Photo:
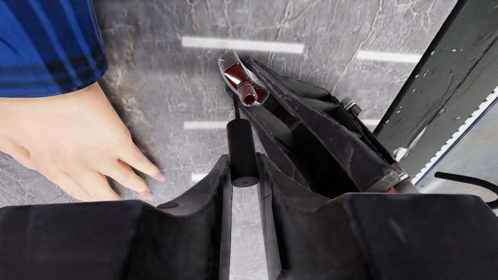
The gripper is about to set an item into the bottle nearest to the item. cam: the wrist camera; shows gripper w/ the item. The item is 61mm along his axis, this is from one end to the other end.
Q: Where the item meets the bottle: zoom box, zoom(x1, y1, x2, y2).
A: zoom(190, 40, 290, 140)
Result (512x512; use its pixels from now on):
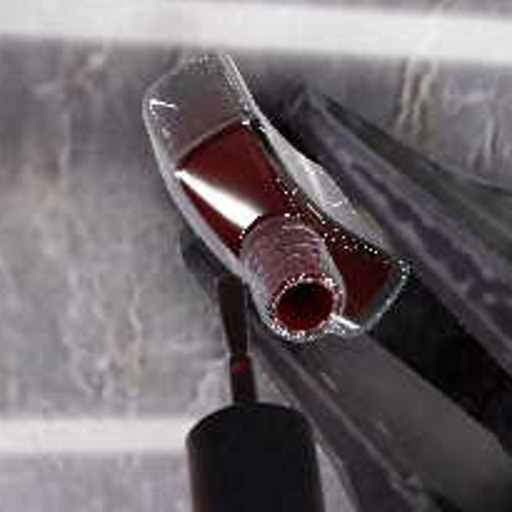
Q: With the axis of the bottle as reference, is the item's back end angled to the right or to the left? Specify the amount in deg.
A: left, 8°
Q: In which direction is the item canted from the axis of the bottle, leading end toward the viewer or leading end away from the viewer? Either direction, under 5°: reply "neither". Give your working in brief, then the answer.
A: Leading end at [229, 280]
30 mm back along its center line: [252, 476]
If it were straight, that would be at [272, 424]
The difference has a component of 50.7 px away from the viewer
At about 6.84 px/mm, that's 50.7 / 6.84 = 7.4 mm
Its back end leans asin(7.4 / 30) = 14° that way, so its leading end points toward the viewer
Answer: toward
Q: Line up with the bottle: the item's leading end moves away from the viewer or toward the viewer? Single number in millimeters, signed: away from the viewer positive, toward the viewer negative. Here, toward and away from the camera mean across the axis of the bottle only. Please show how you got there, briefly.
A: Leading end at [229, 280], bottle at [305, 307]
Gap along the axis ≈ 1.3 mm
Pushed straight in, it lands at [227, 274]
Its miss has a component of 55.7 px toward the viewer
Scale that way ≈ 6.52 px/mm
Offset = 55.7 / 6.52 = 8.5 mm
Answer: 8.5
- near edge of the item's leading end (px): [224, 270]
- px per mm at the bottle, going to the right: 7.6
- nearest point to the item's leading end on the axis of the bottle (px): [307, 312]
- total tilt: 16°
